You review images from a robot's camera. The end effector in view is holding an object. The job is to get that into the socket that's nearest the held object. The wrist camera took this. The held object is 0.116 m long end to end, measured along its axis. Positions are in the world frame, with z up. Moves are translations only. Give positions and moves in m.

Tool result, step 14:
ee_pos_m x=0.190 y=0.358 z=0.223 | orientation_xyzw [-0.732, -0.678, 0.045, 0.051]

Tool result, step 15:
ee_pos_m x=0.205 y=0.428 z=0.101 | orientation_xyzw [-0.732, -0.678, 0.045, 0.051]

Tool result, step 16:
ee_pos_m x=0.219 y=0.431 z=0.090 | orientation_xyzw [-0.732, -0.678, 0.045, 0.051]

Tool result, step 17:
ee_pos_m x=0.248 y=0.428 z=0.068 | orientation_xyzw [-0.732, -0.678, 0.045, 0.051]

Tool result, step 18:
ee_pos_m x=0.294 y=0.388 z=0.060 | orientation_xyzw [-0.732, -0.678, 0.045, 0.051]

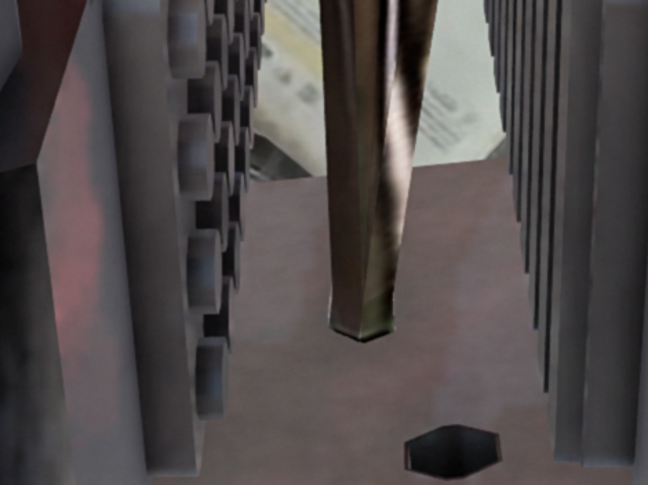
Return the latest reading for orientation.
[-0.732, -0.678, 0.045, 0.051]
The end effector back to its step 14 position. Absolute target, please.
x=0.190 y=0.358 z=0.223
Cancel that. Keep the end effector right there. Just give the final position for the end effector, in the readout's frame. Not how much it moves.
x=0.294 y=0.388 z=0.060
